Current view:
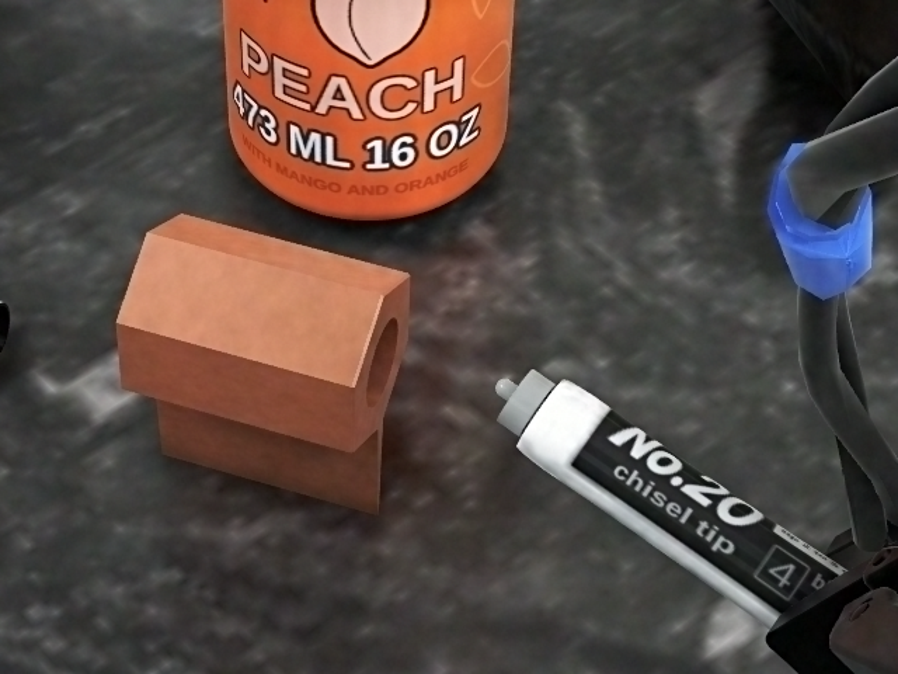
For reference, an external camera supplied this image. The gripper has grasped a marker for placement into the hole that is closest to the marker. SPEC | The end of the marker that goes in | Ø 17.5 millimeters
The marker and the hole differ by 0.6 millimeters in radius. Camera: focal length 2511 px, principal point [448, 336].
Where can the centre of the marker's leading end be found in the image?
[497, 382]
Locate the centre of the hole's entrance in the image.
[382, 363]
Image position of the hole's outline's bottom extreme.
[370, 408]
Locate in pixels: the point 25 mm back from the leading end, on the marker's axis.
[601, 455]
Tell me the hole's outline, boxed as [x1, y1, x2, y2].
[366, 317, 397, 408]
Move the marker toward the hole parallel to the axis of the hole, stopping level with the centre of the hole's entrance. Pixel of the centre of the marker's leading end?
[386, 352]
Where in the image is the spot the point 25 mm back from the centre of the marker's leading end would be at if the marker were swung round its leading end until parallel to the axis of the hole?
[619, 415]
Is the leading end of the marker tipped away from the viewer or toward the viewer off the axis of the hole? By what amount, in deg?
5° toward
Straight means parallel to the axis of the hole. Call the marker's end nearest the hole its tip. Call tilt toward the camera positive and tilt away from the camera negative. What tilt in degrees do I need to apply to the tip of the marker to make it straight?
-5°
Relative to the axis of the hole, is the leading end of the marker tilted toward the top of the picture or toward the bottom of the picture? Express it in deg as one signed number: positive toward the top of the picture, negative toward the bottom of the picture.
20
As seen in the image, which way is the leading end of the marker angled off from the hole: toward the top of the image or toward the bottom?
top
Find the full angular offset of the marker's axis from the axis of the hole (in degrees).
20
